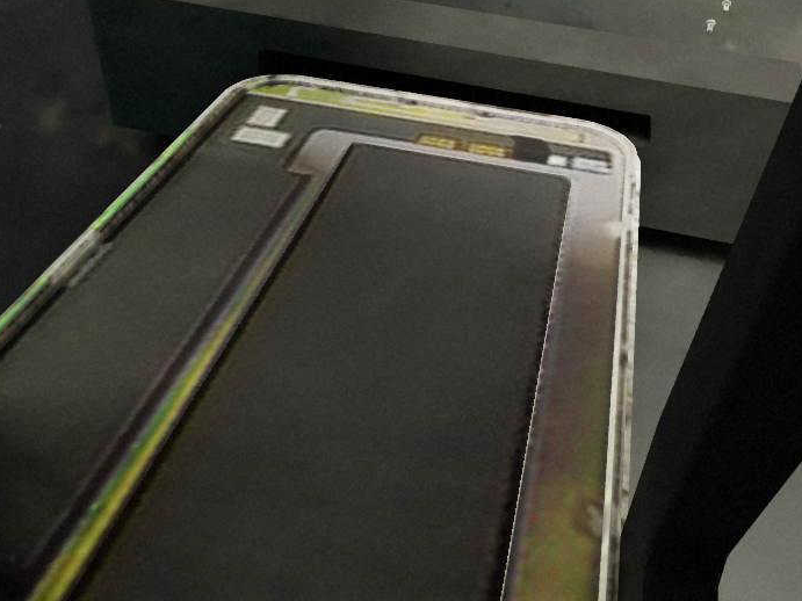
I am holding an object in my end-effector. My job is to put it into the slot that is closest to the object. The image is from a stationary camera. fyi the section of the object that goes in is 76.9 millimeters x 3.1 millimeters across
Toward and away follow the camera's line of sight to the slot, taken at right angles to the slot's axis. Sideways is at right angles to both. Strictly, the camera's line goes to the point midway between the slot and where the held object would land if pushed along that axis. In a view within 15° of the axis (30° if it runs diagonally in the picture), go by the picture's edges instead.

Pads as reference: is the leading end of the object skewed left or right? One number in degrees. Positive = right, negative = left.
+1

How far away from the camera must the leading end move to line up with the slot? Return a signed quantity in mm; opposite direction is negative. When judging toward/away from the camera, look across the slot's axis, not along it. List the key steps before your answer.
Leading end at (441, 101), slot at (448, 97)
Gap along the axis ≈ 7.9 mm
Pushed straight in, it lands at (450, 83)
Its miss has a component of 12.8 px toward the camera
Scale that way ≈ 4.5 px/mm
Offset = 12.8 / 4.5 = 2.8 mm
Final answer: +2.8

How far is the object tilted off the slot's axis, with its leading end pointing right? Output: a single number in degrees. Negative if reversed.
+1

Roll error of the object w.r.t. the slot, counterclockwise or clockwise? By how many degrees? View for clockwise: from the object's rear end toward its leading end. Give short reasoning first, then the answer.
Across its leading end, its midline runs from (289, 77) to (602, 127)
Matched to the slot, that would run from (289, 74) to (601, 130)
So it's rolled about 1° counterclockwise
Final answer: 1° counterclockwise

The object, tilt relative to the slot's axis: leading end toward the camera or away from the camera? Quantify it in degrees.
1° away

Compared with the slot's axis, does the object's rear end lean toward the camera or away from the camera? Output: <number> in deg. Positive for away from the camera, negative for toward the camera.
-1
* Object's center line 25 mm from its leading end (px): (406, 166)
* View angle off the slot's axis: 29°
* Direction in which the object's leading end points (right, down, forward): [0.24, -0.59, 0.77]
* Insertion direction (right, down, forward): [0.23, -0.61, 0.76]
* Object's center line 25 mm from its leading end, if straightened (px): (407, 169)
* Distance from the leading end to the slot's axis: 3.0 mm
